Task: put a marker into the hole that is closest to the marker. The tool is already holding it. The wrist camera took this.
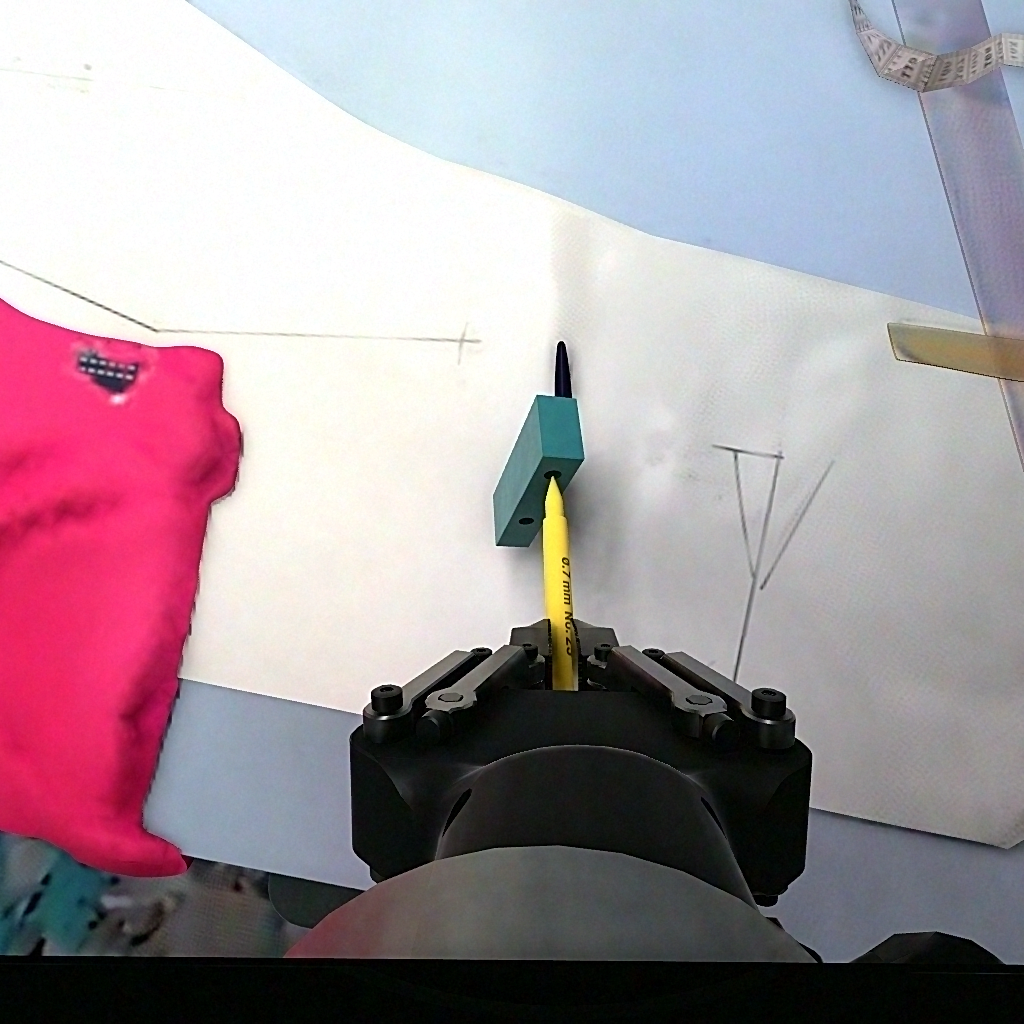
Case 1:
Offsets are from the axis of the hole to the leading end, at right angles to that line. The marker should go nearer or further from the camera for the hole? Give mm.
Further, 2 mm.
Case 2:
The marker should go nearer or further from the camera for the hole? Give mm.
Further, 2 mm.
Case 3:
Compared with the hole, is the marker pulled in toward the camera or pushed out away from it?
Pulled in
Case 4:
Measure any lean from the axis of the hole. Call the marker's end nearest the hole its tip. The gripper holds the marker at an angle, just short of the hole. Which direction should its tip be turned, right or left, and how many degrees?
Left, 3 degrees
